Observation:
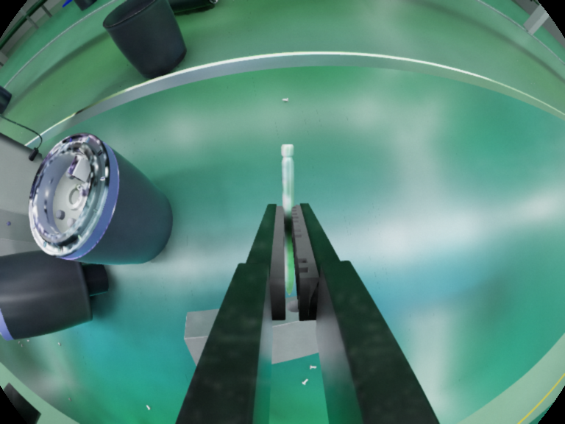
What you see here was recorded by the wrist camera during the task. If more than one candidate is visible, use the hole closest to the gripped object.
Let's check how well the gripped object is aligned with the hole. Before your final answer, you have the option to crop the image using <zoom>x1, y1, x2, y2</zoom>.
<zoom>250, 240, 350, 340</zoom>
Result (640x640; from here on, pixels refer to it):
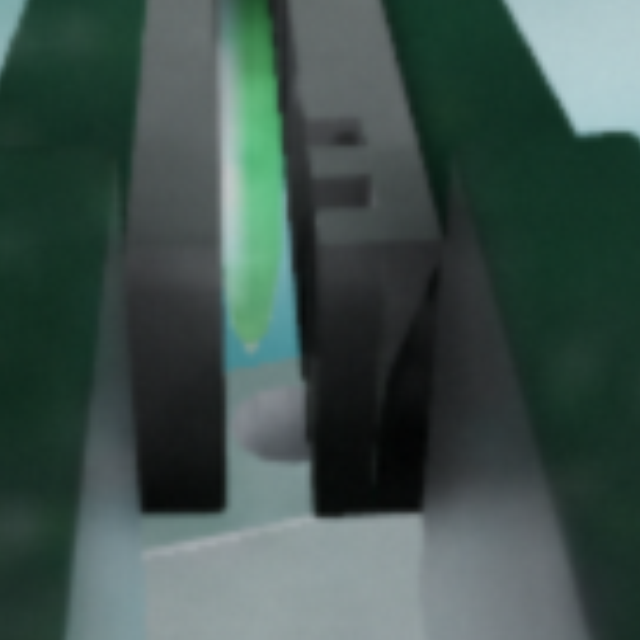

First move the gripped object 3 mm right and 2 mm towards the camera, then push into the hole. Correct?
Yes. It's already straight, so go ahead.
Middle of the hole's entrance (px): (292, 423)
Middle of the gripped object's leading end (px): (251, 355)
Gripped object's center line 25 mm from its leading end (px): (248, 66)
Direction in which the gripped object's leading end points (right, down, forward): [0.02, 0.96, 0.29]
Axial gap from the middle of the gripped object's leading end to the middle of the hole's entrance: 6 mm
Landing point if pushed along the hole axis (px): (252, 411)
